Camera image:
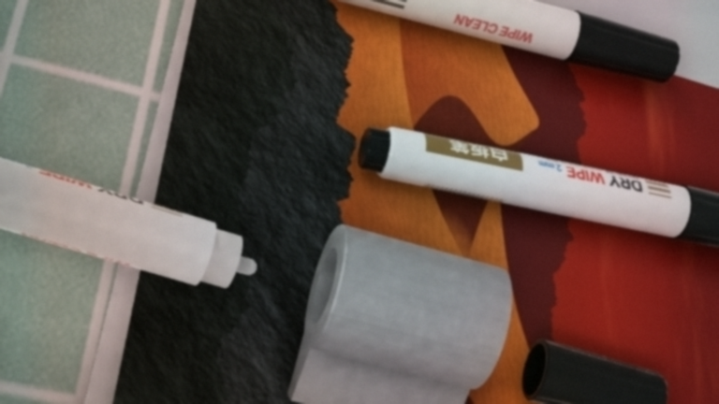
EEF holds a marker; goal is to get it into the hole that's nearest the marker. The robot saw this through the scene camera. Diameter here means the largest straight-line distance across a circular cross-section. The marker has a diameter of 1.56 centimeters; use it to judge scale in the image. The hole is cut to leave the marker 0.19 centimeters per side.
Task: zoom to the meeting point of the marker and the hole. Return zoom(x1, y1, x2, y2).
zoom(30, 14, 420, 404)
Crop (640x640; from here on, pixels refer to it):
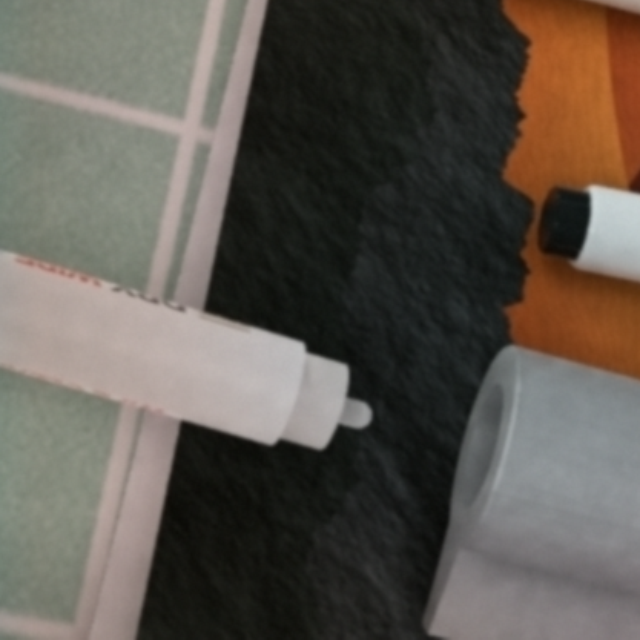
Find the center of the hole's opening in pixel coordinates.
(482, 445)
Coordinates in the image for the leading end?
(370, 418)
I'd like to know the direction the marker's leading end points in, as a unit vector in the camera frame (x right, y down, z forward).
[0.91, 0.30, 0.31]
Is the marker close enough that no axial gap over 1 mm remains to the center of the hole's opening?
No
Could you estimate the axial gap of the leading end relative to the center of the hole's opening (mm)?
17
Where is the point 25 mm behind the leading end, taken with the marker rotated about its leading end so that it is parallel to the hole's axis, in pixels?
(206, 375)
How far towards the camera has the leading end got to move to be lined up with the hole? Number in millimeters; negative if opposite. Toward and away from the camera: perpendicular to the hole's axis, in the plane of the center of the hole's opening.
0
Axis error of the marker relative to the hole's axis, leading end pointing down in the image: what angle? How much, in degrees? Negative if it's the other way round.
2
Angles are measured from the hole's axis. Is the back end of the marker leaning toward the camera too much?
Yes
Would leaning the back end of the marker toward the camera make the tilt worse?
Yes
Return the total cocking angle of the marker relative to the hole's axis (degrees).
6
